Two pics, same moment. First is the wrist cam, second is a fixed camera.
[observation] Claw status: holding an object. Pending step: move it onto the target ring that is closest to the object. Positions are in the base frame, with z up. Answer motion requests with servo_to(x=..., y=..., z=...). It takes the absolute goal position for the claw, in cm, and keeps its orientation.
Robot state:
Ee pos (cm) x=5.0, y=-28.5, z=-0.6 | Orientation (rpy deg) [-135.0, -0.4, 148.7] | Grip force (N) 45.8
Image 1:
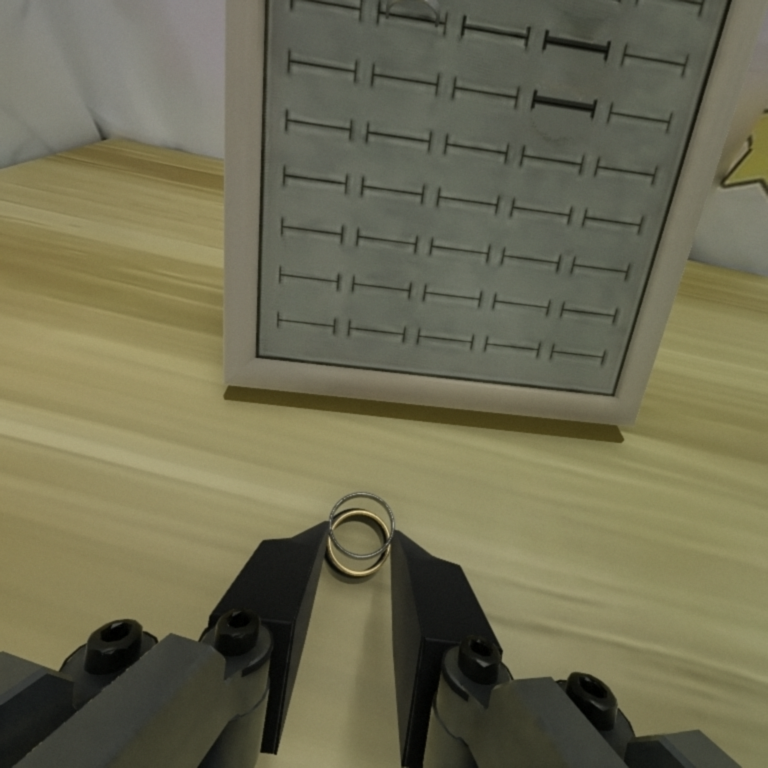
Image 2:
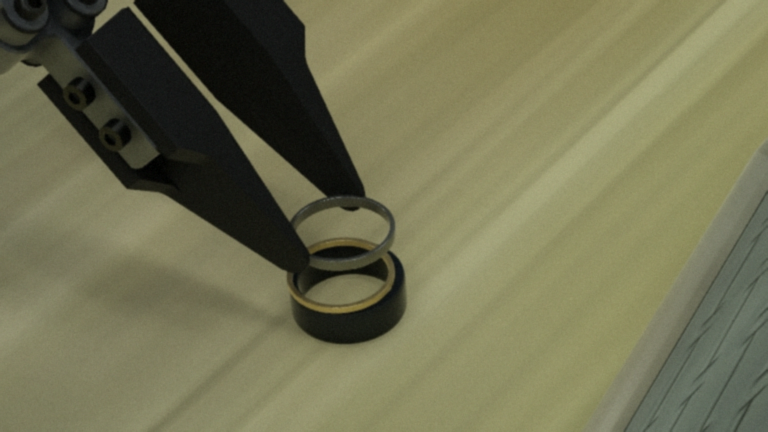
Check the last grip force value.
45.8 N

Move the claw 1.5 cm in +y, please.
servo_to(x=5.0, y=-27.0, z=-0.6)
